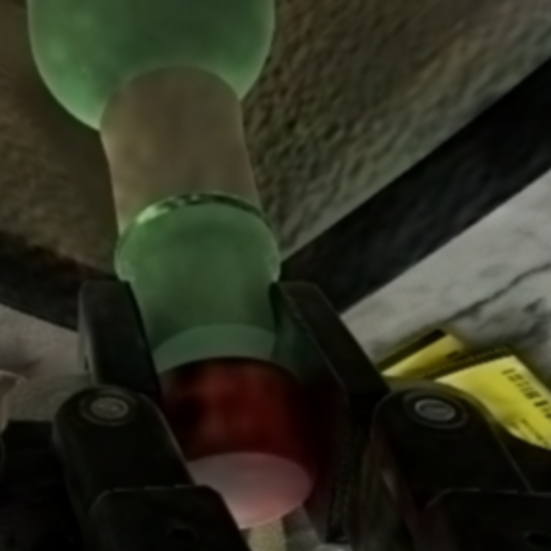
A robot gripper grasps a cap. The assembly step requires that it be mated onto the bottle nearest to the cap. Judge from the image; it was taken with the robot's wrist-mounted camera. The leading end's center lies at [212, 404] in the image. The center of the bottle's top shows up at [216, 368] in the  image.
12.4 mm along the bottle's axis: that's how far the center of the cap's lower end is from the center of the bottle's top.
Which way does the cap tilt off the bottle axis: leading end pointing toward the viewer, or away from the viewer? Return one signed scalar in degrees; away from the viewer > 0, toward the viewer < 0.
-3

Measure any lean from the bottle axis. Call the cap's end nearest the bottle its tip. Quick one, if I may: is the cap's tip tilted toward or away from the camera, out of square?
Toward

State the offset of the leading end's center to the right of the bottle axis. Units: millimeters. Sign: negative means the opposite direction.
-1.4

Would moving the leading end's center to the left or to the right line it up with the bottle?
right

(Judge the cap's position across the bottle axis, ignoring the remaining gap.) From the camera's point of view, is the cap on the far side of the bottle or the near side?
The near side

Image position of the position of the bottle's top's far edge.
[223, 410]

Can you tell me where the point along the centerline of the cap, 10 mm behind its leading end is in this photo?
[224, 469]

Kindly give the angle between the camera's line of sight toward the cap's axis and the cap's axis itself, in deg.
58°

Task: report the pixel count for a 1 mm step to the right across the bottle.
6.8

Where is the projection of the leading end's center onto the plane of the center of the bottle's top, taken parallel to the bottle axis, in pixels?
[200, 334]
